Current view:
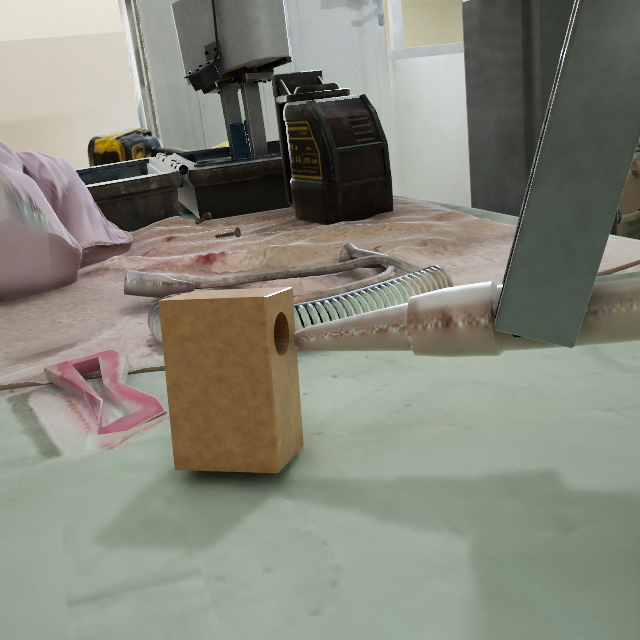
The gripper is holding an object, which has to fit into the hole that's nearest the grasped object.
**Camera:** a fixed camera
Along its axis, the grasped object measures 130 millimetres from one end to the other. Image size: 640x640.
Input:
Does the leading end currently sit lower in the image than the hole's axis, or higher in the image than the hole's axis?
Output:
Lower
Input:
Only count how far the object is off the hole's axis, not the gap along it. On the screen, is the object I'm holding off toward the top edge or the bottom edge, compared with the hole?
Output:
bottom
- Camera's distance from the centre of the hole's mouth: 20.8 cm
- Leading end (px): (296, 340)
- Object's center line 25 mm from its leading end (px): (378, 330)
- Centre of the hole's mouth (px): (281, 334)
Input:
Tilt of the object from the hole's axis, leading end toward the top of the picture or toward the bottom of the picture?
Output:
Down
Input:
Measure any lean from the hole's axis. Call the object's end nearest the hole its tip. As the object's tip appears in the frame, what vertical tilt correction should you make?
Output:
Tip tilted up
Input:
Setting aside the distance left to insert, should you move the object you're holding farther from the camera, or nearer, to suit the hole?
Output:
Nearer
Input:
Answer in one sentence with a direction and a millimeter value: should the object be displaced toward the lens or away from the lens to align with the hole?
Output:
It should be displaced 9.2 mm toward the lens.
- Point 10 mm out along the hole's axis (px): (315, 333)
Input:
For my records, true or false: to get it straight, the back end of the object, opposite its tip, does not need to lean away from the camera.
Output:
False
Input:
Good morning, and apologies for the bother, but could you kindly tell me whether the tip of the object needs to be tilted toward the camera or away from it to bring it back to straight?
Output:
Toward
